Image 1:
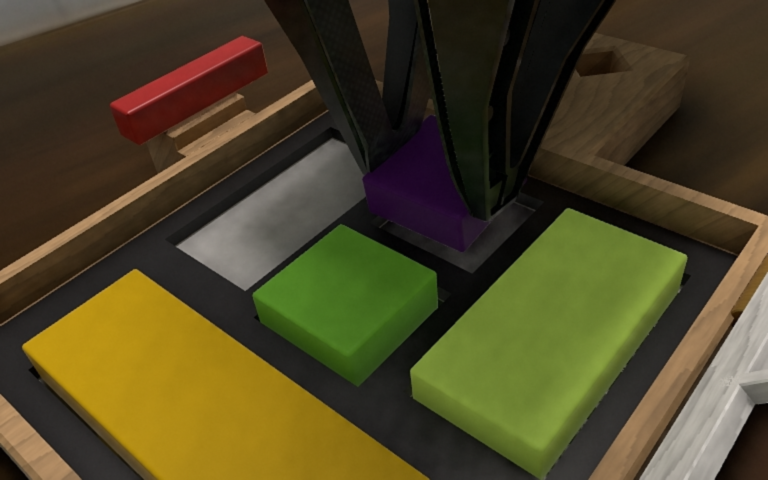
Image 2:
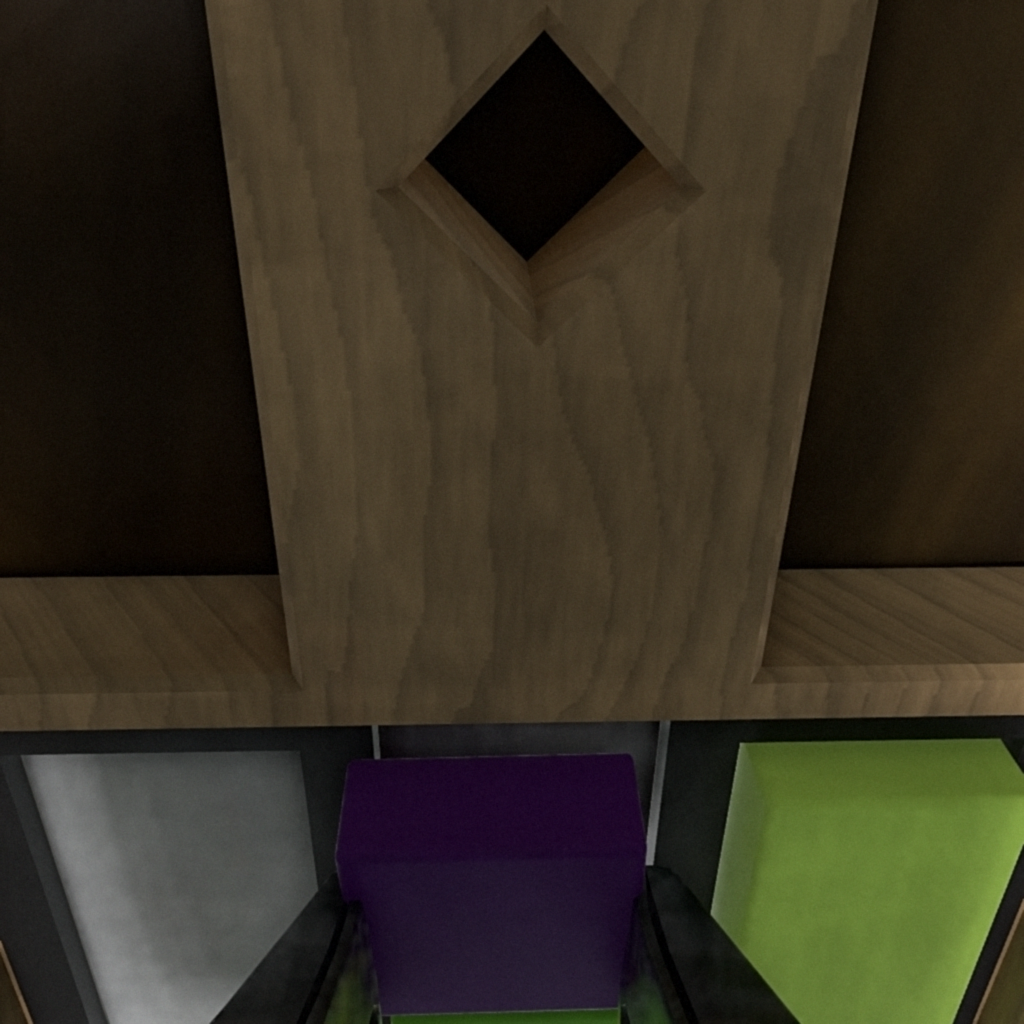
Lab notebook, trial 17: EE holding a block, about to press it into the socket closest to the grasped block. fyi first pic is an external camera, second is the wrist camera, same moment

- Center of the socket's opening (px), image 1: (456,212)
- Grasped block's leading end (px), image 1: (447,197)
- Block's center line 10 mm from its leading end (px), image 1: (443,165)
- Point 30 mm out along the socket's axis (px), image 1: (454,101)
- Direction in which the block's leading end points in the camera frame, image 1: [0.16, 0.69, 0.71]
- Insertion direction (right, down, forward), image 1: [0.09, 0.74, 0.66]
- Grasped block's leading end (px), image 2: (493,840)
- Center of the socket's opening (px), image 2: (519,820)
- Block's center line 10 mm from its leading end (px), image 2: (494,930)
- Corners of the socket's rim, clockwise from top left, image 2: (369,716), (672,711), (648,910), (386,916)
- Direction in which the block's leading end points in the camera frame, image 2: [-0.02, -0.59, 0.81]
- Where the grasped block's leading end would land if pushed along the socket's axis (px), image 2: (492,818)
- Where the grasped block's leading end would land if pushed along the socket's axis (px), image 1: (448,206)

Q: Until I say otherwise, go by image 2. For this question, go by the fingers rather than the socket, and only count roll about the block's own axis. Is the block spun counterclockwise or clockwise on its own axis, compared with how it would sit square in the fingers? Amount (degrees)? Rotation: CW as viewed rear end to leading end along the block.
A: 0°

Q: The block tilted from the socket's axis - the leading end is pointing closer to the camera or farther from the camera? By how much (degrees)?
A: 6° closer

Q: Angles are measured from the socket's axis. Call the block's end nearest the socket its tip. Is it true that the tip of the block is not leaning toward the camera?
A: No

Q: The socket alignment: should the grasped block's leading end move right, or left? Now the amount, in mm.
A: 2.9 mm right

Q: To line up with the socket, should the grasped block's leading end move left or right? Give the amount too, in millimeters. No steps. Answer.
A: 2.9 mm right

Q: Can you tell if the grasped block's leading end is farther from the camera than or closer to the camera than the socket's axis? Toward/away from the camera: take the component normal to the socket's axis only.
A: Closer

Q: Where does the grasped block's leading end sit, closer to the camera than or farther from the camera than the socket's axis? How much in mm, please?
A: 0.6 mm closer

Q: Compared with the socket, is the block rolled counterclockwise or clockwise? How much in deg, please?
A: 1° counterclockwise

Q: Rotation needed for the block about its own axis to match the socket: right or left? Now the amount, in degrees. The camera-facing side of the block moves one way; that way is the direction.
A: 1° right

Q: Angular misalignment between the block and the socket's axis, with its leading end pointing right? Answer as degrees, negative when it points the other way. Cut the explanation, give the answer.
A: 1

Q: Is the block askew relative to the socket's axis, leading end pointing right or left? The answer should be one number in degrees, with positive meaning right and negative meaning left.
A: 1
